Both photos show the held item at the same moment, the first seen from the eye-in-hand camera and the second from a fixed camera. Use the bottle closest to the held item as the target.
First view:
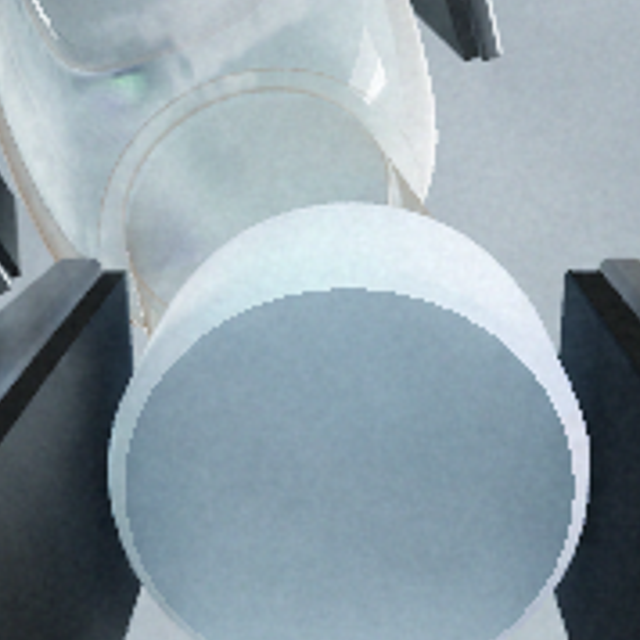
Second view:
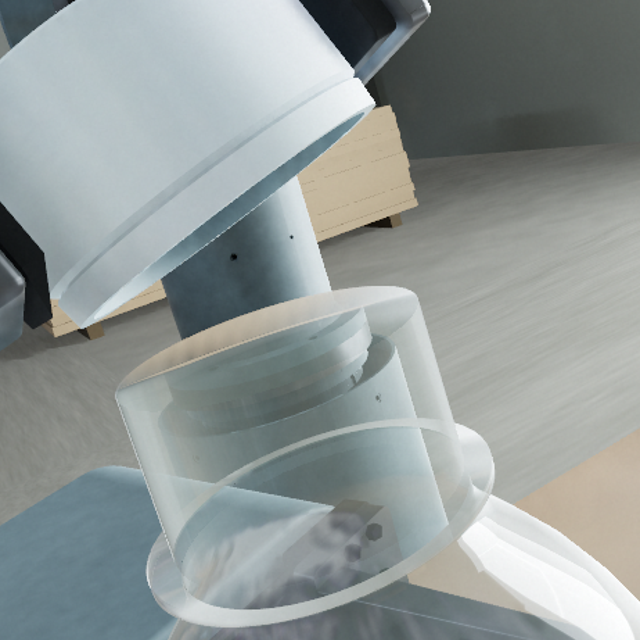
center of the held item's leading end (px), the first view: (350, 400)
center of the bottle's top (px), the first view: (308, 317)
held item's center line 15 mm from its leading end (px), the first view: (349, 474)
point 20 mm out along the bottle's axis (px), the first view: (366, 439)
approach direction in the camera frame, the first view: [-0.29, -0.59, 0.75]
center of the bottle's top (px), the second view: (271, 339)
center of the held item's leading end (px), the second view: (234, 213)
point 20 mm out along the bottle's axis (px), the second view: (212, 159)
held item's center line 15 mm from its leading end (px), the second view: (139, 96)
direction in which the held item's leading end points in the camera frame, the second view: [0.61, 0.78, 0.14]
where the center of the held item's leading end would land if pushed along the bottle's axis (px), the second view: (274, 338)
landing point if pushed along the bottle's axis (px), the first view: (311, 318)

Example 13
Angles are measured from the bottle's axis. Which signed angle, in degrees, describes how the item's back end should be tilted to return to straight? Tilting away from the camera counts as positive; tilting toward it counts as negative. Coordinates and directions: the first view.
+21°

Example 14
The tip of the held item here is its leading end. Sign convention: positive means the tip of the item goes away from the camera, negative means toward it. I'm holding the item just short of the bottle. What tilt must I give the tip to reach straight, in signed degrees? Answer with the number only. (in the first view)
-21

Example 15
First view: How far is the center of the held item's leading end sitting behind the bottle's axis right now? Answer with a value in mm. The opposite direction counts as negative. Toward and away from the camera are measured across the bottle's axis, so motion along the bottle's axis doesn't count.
0.3

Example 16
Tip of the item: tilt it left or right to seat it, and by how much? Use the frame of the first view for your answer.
Left by 10°
